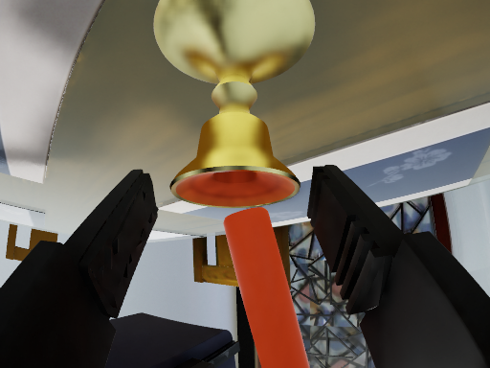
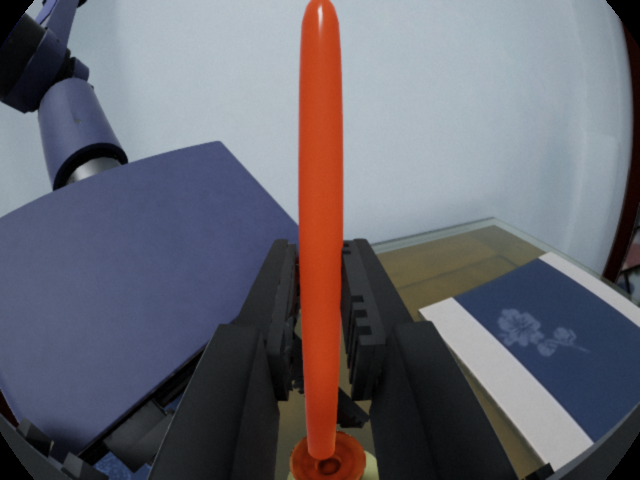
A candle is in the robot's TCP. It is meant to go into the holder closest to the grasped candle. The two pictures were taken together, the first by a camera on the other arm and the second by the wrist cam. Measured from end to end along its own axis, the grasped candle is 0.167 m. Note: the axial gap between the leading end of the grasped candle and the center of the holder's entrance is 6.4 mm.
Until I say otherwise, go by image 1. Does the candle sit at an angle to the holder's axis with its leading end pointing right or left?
Left

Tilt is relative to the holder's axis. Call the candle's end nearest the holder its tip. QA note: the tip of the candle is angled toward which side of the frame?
Left

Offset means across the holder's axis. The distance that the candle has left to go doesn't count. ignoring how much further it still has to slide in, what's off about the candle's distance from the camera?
it's too close

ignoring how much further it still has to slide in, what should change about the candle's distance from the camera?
make it farther

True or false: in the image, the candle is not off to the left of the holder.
True

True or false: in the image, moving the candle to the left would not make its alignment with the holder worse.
True
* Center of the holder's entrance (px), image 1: [235, 193]
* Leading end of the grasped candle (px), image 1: [244, 214]
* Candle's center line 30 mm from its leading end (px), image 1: [275, 330]
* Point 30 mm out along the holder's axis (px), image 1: [237, 307]
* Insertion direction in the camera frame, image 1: [-0.03, -0.95, 0.32]
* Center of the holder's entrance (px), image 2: [327, 460]
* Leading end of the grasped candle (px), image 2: [321, 450]
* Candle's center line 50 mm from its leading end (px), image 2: [321, 375]
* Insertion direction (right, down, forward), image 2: [0.11, 0.90, 0.42]
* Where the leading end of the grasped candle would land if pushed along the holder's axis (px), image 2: [322, 454]
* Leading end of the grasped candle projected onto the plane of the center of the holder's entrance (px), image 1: [244, 189]

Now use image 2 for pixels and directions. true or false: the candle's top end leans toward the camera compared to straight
false

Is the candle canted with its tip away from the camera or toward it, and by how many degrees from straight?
Tip toward the camera, 9°
